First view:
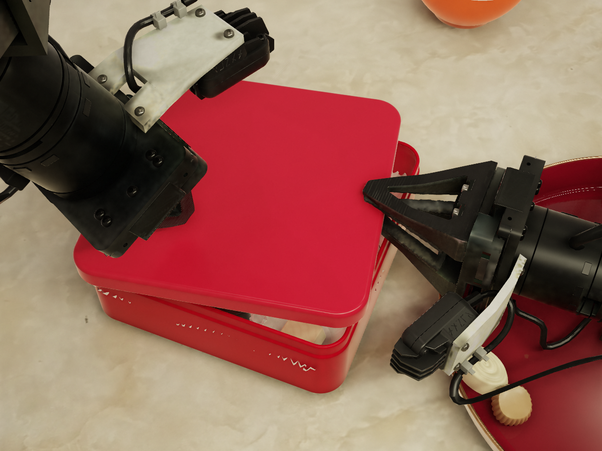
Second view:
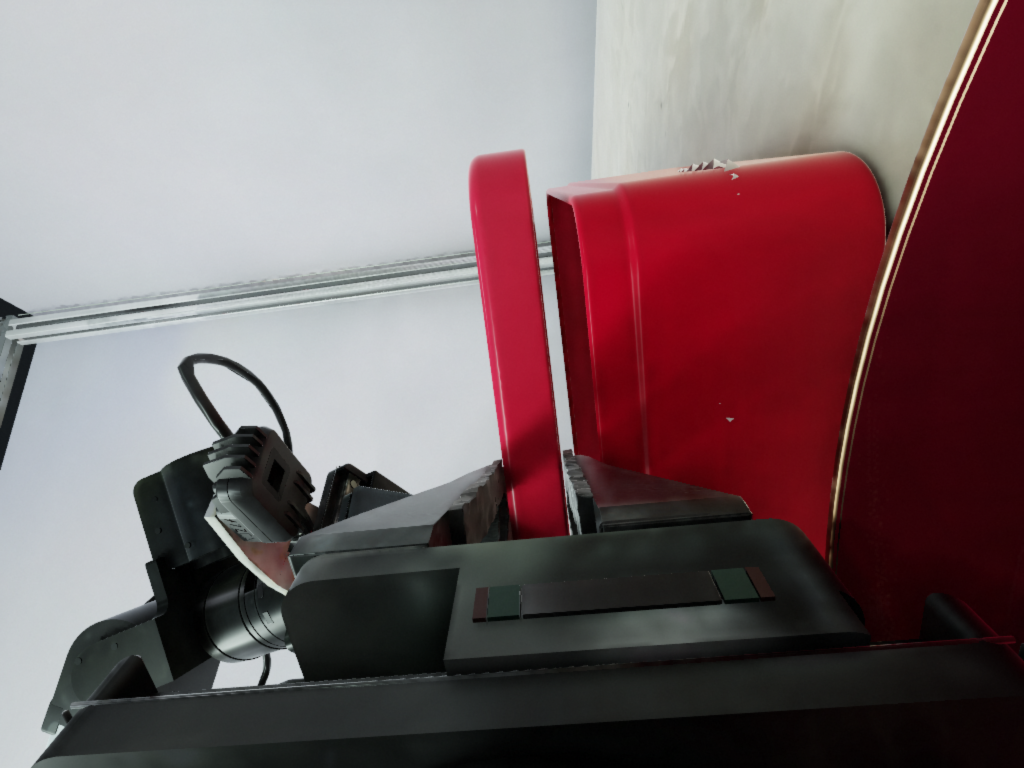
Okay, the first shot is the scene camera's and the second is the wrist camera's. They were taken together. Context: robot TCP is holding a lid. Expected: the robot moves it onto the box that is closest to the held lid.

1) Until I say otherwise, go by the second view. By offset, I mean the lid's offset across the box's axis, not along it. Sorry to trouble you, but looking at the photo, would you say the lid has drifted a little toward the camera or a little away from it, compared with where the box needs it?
away
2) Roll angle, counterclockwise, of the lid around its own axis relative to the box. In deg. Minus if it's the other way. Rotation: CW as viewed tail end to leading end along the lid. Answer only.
+10
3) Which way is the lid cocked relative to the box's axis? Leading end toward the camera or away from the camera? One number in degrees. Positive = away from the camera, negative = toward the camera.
-1
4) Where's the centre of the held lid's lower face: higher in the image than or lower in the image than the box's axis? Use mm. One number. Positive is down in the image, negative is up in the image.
-1.7
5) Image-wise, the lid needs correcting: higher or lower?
Lower
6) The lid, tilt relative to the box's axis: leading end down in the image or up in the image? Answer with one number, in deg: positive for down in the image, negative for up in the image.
+1
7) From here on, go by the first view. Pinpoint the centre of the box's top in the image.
(260, 202)
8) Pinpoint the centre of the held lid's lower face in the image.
(248, 192)
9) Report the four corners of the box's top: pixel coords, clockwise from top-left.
(199, 81), (426, 148), (339, 356), (75, 262)
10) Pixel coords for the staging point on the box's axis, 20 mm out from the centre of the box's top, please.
(259, 183)
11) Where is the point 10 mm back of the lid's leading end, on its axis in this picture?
(247, 182)
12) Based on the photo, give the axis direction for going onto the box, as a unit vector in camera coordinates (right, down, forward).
[-0.01, 0.60, 0.80]
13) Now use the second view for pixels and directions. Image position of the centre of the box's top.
(579, 426)
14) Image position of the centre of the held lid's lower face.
(557, 424)
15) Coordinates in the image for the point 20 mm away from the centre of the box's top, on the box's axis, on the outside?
(529, 431)
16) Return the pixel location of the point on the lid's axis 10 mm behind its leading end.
(533, 426)
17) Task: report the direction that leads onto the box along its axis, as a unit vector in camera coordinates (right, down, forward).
[0.99, -0.12, -0.06]
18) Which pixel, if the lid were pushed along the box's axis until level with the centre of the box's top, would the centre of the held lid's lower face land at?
(577, 422)
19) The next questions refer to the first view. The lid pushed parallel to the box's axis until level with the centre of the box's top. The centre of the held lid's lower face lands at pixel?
(249, 200)
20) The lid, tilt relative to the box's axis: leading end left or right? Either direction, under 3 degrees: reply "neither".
neither
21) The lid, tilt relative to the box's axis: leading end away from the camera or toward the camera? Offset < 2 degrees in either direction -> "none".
none
